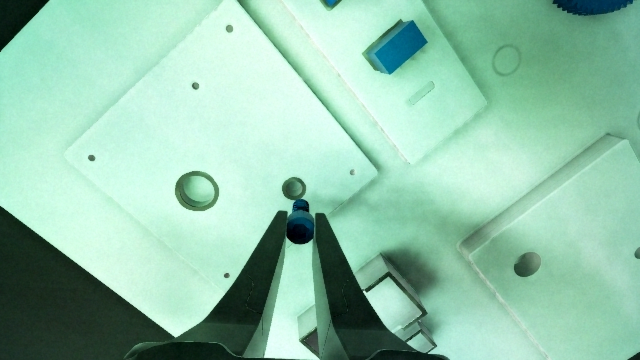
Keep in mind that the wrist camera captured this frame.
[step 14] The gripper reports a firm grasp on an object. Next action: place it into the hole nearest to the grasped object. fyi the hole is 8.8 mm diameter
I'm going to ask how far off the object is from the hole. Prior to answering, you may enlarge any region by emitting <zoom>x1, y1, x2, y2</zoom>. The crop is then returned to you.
<zoom>250, 160, 350, 260</zoom>
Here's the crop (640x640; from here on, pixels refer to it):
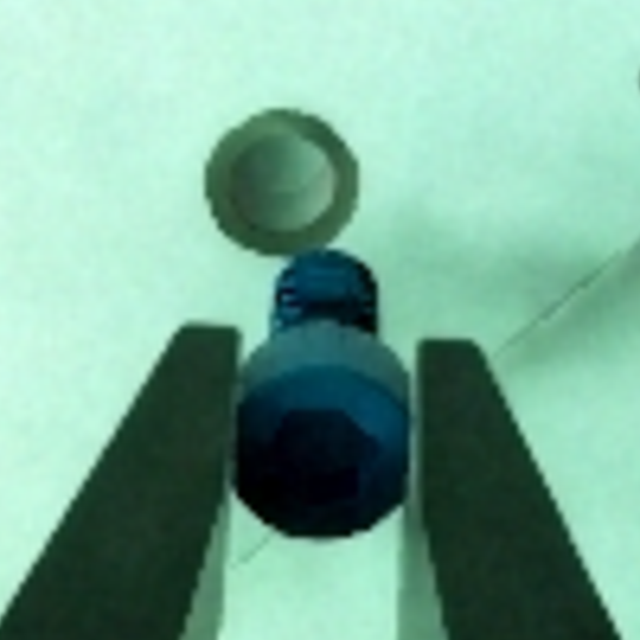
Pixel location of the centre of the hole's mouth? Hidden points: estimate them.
[282, 185]
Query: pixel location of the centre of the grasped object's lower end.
[326, 295]
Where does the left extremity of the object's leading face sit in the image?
[272, 301]
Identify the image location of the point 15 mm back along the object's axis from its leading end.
[324, 375]
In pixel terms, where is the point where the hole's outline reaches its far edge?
[289, 235]
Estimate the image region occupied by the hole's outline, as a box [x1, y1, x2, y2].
[228, 134, 336, 235]
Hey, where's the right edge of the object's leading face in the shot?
[379, 289]
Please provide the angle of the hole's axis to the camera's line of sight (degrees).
21
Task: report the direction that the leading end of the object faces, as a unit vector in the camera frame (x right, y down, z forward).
[-0.04, -0.30, 0.95]
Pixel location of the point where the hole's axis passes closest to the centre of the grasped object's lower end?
[292, 273]
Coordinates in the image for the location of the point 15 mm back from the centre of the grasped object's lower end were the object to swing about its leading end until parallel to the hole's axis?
[339, 380]
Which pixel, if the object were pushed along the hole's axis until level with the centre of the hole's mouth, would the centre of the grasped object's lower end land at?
[312, 206]
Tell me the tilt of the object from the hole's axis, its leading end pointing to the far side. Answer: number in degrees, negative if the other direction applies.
2
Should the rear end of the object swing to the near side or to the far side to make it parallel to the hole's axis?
Far side
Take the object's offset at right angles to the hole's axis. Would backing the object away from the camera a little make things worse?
Yes
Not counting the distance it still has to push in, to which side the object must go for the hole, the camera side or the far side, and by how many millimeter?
To the camera side, 2.2 mm.
